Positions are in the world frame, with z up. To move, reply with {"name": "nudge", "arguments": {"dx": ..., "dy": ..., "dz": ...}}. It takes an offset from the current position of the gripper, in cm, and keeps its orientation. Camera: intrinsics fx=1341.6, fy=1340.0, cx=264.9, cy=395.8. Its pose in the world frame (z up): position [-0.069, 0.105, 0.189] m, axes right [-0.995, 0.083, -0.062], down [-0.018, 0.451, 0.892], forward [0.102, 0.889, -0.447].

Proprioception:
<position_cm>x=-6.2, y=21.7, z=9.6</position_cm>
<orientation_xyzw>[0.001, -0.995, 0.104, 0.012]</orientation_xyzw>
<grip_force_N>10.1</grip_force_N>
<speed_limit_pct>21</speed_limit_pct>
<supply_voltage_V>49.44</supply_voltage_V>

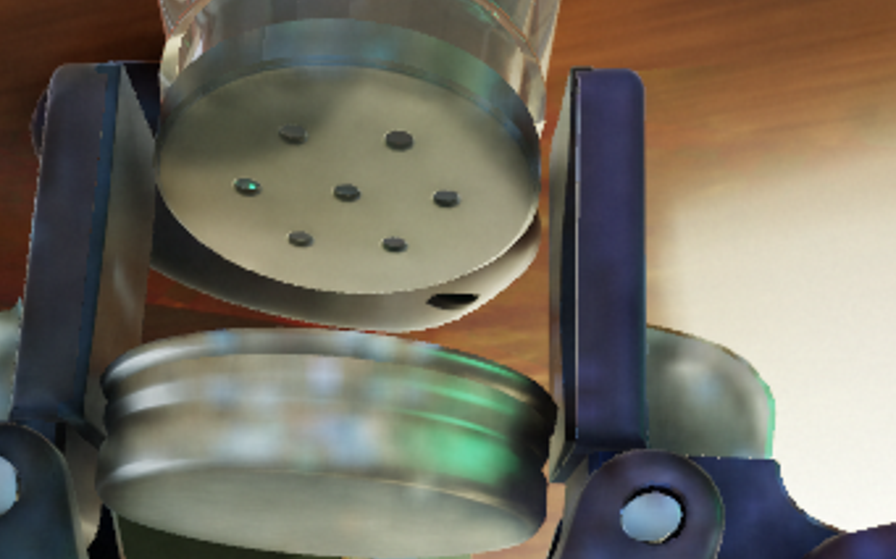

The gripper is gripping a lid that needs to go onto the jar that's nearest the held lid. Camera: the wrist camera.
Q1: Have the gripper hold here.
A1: {"name": "nudge", "arguments": {"dx": 0.0, "dy": 0.0, "dz": 0.0}}
